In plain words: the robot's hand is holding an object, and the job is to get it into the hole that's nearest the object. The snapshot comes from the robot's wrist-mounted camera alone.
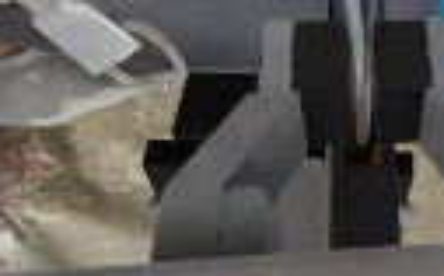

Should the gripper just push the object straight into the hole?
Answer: Not yet. Swing the object's back end 5° right and 5° farther from the camera, pivoting on its leading end. Roll it 10° counterclockwise, as seen from its back end. Then guide it straight in.

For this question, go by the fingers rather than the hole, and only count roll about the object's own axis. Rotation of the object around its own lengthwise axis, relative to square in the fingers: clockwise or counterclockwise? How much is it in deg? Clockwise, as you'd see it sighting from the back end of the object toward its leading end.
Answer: Hard to tell from this view: probably between 33° clockwise and 4° clockwise. A closer look or another angle would help.

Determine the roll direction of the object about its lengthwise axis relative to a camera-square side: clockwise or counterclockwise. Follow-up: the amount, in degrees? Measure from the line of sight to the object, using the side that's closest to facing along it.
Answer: Hard to tell from this view: probably between 28° clockwise and 1° counterclockwise. I'd look again from closer, or from another side.

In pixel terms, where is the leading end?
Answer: (364, 135)

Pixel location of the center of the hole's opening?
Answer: (363, 138)

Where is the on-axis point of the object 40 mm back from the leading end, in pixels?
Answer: (361, 22)

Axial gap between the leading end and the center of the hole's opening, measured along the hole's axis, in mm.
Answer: 1.7 mm

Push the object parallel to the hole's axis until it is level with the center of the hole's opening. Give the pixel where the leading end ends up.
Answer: (363, 139)

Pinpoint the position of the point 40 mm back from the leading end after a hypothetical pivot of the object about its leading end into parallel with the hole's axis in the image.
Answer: (384, 12)

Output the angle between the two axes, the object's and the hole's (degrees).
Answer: 7°
